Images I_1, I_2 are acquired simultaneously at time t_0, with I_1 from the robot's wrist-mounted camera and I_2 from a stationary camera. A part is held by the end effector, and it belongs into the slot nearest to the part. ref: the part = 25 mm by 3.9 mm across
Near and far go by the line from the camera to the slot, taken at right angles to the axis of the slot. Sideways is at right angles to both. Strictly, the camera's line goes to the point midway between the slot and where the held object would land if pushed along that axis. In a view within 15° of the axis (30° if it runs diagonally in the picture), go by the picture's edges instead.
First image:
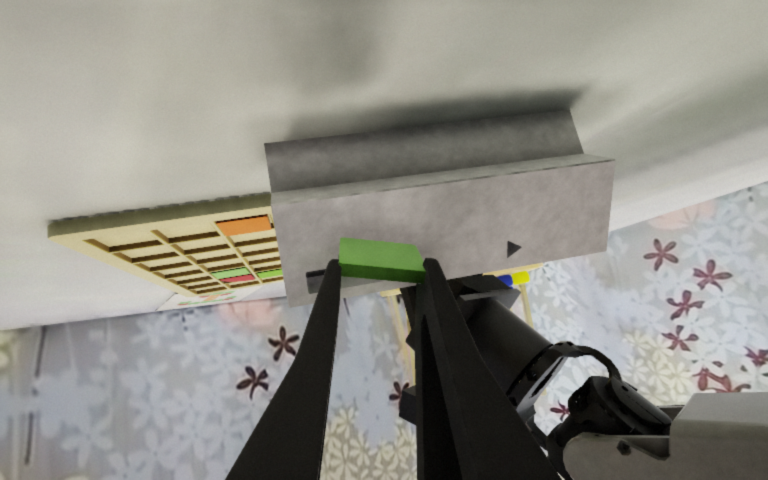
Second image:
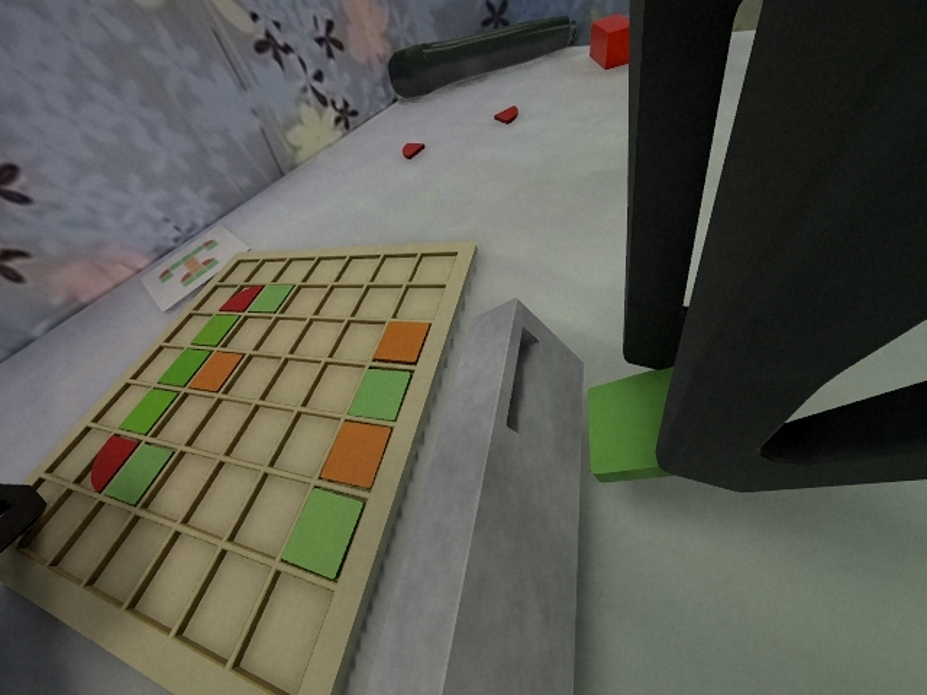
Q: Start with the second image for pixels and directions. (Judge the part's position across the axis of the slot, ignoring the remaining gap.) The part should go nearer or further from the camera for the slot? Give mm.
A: Nearer, 7 mm.
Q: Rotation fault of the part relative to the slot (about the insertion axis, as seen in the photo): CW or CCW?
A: CW
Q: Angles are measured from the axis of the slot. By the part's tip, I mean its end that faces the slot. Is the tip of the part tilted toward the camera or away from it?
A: toward
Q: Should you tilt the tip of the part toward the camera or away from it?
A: away
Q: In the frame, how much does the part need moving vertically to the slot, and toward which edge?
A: 15 mm, toward the top edge
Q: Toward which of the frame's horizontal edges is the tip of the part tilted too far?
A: Toward the bottom edge
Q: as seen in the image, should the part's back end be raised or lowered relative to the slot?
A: it should be lowered.
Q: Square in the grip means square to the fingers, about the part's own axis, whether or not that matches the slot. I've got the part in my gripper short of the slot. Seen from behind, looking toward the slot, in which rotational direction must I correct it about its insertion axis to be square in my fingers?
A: Counter-clockwise
